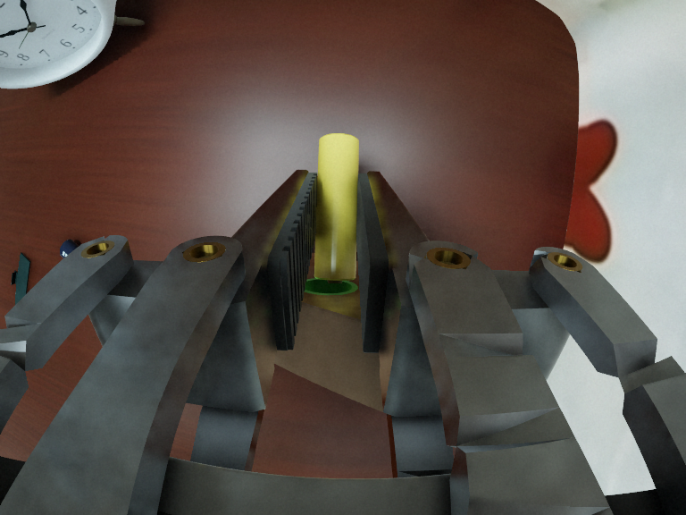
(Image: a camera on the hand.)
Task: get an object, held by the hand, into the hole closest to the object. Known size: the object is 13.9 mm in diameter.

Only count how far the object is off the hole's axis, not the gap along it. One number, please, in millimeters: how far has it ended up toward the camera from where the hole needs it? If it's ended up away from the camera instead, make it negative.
+2 mm
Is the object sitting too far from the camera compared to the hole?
No
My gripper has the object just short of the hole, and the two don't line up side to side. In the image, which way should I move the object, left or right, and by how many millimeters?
Left, 3 mm
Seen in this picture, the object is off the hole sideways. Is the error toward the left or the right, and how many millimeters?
Toward the right, 3 mm
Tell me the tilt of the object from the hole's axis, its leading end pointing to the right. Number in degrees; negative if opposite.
+0.6
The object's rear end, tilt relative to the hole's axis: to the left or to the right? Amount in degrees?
0.6 degrees left
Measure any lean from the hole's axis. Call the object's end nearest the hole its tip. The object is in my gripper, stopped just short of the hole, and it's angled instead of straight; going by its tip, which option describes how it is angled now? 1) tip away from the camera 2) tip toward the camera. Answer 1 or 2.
2
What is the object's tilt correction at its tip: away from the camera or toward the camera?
The tip needs 10.5° away from the camera.
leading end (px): (334, 283)
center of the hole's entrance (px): (326, 285)
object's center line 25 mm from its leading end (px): (336, 208)
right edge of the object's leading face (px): (354, 283)
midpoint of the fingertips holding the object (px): (337, 203)
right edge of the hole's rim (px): (352, 286)
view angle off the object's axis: 84.9 degrees
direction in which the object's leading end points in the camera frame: [-0.03, 1.00, 0.01]
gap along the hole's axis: 2 mm
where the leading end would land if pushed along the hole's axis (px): (334, 287)
